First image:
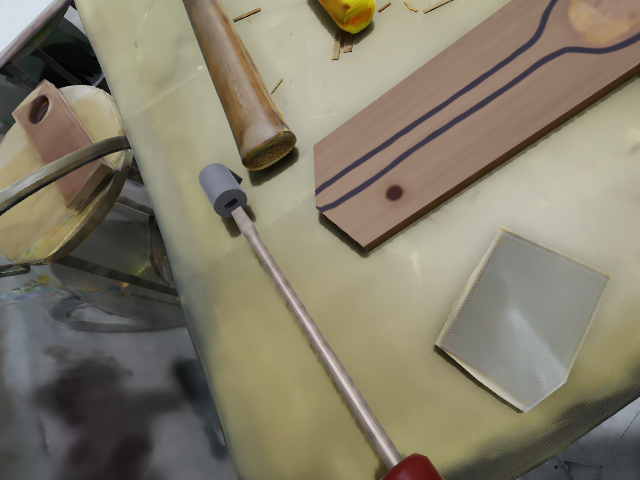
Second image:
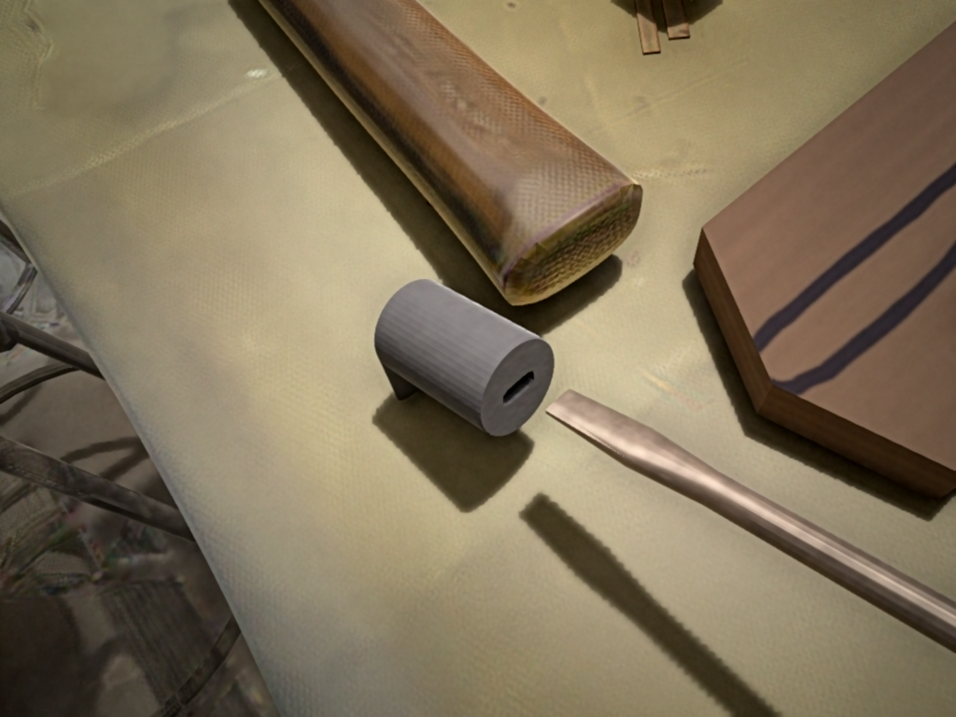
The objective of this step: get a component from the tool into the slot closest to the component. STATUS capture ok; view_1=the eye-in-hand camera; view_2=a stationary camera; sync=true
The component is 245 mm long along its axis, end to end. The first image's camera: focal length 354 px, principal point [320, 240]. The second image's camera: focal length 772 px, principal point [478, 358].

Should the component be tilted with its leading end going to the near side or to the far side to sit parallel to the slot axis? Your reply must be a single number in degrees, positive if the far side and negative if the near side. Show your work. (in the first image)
If it were straight, the component would be seen about 41° from end-on
It's seen about 40° from end-on
Its back end leans 41 - 40 = 1° to the near side, so its leading end points to the far side
Final answer: -1

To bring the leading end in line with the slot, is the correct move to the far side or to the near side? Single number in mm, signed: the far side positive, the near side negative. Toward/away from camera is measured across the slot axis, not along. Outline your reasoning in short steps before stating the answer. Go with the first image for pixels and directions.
The first image: leading end at [236, 209], slot at [231, 203]
The second image: leading end at [557, 401], slot at [518, 388]
Let g be the gap along the axis, d the offset away from the first image's camera, and s the offset to the right in the first image
s ≈ 0.5 mm
In the first image it looks 4.5 mm out along the axis: 0.64 g + 0.77 d = 4.5
In the second image it looks -1.6 mm across the axis (down is positive): 0.62 d - 0.79 s = -1.6
Solving: g = 9.4 mm, d = -1.9 mm
Final answer: +1.9
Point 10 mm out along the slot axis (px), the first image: [237, 213]
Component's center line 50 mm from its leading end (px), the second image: [821, 551]
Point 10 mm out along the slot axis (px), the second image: [558, 412]
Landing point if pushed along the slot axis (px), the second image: [520, 379]
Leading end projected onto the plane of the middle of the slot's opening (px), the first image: [230, 201]

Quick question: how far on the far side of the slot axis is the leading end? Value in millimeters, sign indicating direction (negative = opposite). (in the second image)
-1.2

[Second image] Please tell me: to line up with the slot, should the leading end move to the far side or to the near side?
Far side
